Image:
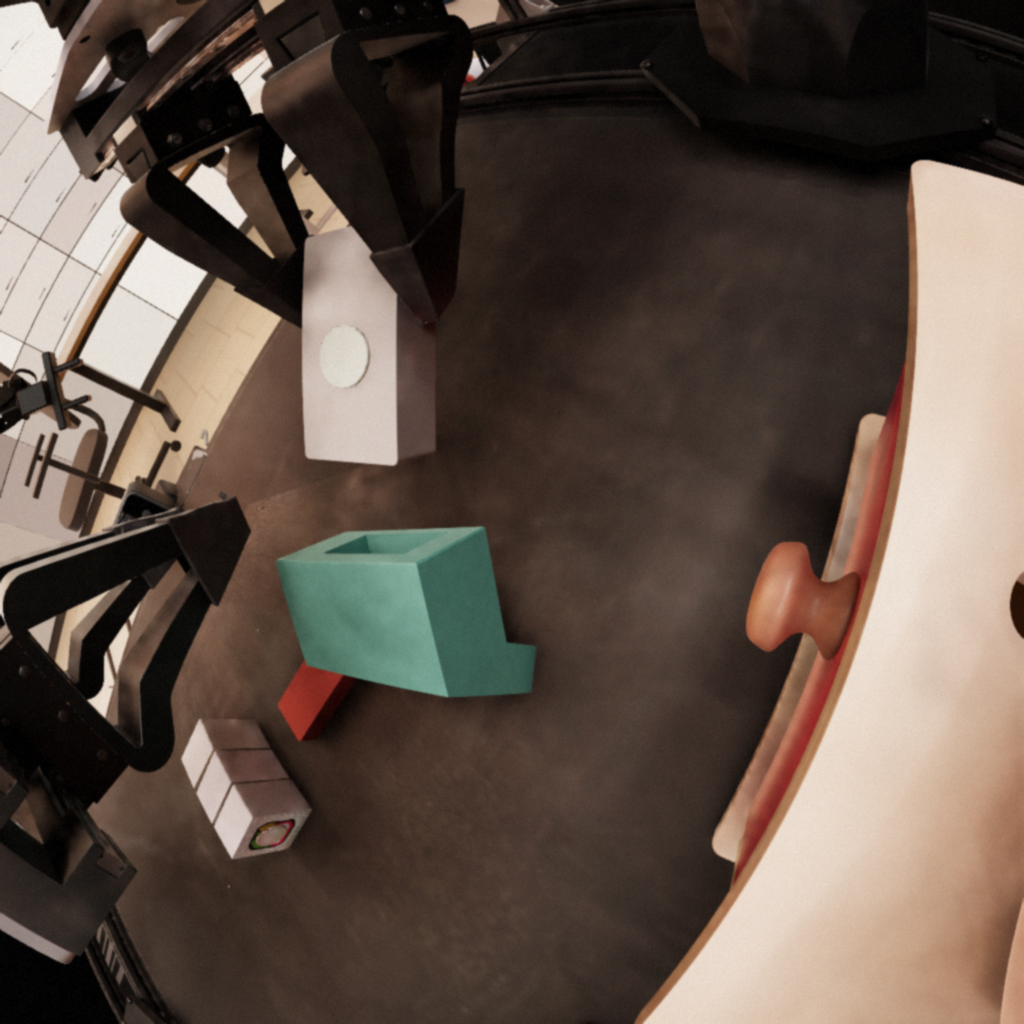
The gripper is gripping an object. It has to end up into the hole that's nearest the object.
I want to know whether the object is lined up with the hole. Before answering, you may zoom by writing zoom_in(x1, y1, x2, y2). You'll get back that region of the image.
zoom_in(70, 160, 580, 670)
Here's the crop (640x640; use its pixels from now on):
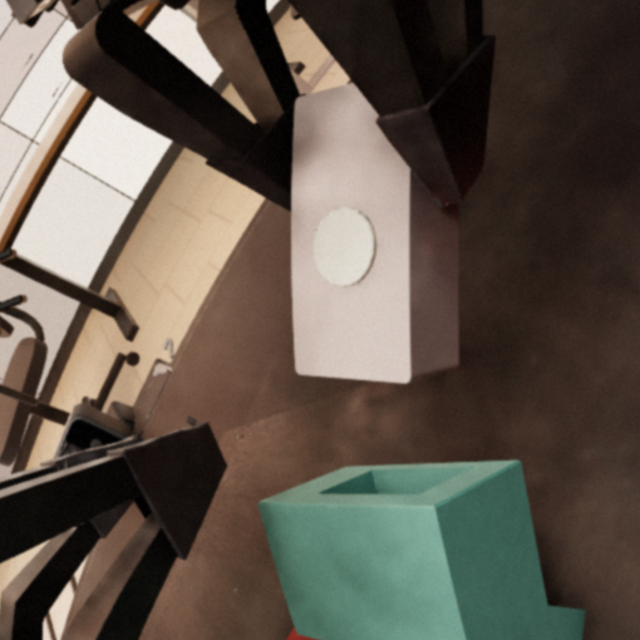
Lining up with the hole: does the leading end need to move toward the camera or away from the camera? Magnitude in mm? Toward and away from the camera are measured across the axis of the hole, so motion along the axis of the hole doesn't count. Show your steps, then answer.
Leading end at (375, 372), hole at (392, 480)
Gap along the axis ≈ 27.2 mm
Pushed straight in, it lands at (398, 480)
Its miss has a component of 1.0 px toward the camera
Scale that way ≈ 0.84 px/mm
Offset = 1.0 / 0.84 = 1.2 mm
Final answer: away, 1.2 mm
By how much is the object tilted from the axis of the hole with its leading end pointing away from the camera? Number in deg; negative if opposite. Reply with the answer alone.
+7
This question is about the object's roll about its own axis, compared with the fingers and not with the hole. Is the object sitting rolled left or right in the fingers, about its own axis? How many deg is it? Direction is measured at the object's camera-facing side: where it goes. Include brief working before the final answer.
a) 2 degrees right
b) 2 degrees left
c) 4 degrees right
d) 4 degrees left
Across its leading end, its midline runs from (323, 368) to (436, 377)
Square in the fingers, that would run from (326, 367) to (433, 378)
So it's rolled about 4° right
Final answer: c
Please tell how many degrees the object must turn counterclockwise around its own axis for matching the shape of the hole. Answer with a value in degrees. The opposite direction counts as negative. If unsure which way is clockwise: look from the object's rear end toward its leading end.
-6
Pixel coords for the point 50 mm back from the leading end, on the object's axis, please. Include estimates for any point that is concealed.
(374, 164)
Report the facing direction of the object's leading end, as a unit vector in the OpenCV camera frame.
[-0.02, 0.96, 0.27]
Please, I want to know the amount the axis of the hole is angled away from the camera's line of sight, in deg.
78 degrees
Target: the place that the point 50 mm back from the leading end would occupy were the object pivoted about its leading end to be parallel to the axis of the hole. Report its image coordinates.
(343, 172)
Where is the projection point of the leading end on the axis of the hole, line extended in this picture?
(370, 373)
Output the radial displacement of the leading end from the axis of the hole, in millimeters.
1.8 mm
